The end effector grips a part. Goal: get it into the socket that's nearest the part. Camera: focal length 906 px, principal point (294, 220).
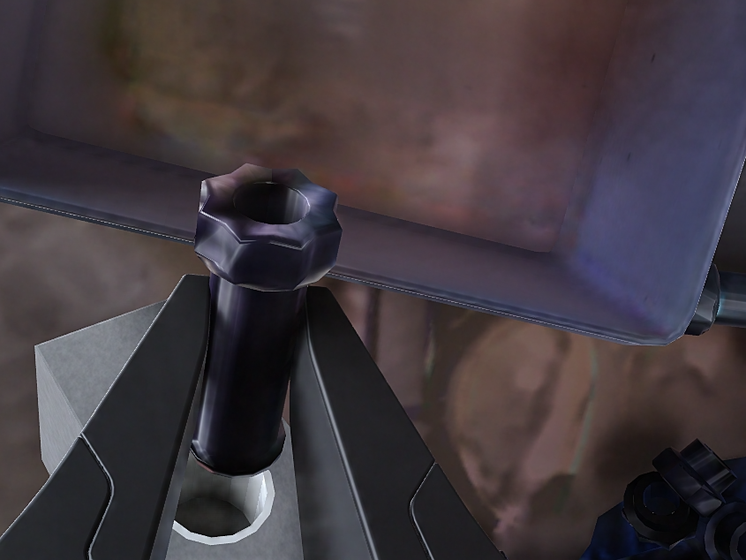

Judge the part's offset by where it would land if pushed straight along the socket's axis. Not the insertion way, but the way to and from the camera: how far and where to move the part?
2.4 mm farther from the camera
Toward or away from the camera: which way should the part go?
Away from the camera
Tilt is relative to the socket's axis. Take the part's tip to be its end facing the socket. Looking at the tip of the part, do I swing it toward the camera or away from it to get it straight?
Away
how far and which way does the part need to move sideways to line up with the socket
1.9 mm left
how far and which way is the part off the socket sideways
1.9 mm right
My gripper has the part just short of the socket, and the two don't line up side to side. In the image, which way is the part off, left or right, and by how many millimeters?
Right, 1.9 mm
